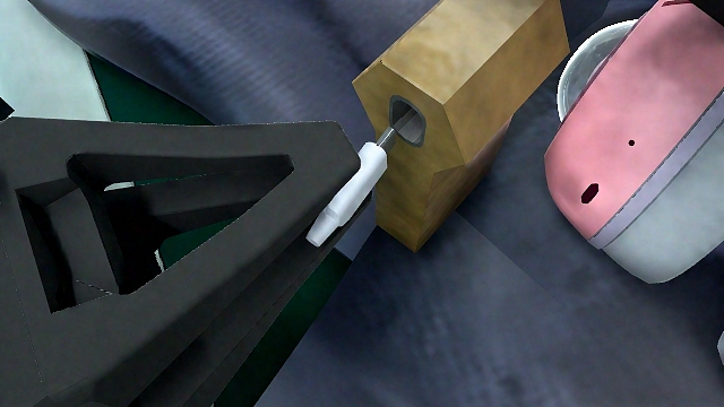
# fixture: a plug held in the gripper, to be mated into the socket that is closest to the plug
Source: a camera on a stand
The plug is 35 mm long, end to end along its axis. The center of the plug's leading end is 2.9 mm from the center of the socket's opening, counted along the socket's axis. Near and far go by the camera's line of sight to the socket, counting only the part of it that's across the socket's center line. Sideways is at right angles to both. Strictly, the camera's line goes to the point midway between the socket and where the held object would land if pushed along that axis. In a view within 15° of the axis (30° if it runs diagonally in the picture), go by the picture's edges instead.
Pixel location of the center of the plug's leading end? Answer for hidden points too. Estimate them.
(391, 135)
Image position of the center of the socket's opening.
(406, 122)
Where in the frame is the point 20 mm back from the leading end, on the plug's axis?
(347, 195)
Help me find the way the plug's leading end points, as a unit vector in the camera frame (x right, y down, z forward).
[0.57, -0.77, 0.29]
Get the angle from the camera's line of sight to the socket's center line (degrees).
63
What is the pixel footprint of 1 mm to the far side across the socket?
1.9
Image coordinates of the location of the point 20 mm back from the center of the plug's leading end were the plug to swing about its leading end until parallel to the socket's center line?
(339, 187)
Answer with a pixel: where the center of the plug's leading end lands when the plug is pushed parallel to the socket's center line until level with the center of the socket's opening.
(398, 128)
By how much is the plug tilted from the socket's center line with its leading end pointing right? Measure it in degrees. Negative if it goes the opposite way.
-8
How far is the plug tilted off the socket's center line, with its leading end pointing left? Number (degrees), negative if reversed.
8
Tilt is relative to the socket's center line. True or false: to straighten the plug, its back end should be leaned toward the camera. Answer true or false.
true
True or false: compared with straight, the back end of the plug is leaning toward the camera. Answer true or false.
false
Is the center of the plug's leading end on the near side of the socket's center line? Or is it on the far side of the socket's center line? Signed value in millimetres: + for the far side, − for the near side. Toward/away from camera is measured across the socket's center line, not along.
5.7
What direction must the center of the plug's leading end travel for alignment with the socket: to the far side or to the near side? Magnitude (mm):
5.7 mm to the near side
